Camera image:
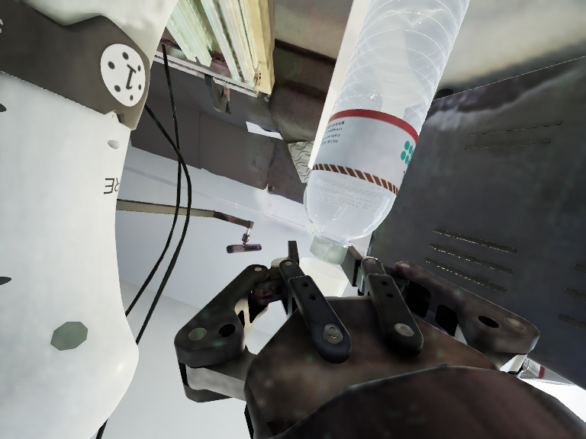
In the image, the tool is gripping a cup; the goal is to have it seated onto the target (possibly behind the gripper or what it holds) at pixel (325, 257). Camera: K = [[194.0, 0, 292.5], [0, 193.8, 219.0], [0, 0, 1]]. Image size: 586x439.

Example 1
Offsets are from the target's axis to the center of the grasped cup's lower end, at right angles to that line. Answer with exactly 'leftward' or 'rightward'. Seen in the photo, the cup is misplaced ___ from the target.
rightward
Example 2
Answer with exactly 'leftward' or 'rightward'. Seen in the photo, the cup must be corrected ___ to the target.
leftward
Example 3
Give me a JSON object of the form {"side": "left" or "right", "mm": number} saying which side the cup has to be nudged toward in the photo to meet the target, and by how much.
{"side": "left", "mm": 2}
